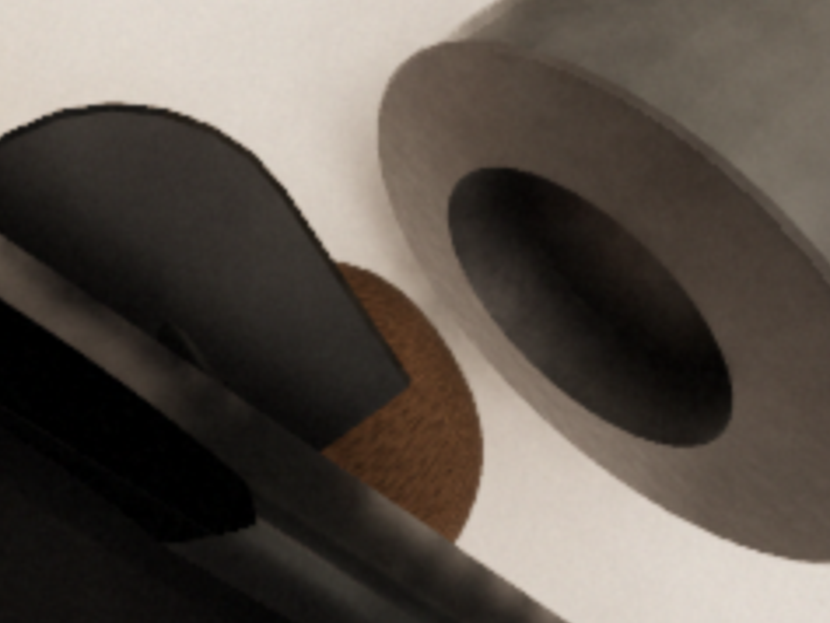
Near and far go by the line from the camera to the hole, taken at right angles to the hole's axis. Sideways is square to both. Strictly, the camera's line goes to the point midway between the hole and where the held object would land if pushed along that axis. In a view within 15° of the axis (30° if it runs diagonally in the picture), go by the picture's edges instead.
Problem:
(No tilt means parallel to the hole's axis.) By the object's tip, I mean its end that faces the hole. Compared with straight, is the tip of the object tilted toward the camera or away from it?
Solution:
The tip is tilted 6° toward the camera.
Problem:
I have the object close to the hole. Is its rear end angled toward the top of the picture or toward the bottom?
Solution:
Top
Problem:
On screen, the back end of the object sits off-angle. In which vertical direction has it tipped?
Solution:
Up
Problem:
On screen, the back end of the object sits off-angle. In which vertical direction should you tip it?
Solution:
Down
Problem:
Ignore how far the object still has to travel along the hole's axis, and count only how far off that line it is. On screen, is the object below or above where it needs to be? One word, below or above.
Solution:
above
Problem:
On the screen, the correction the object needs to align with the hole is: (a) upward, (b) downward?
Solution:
(b) downward
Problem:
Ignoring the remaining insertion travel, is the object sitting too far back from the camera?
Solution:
Yes.
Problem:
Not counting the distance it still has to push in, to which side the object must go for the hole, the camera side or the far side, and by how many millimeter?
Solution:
To the camera side, 2 mm.
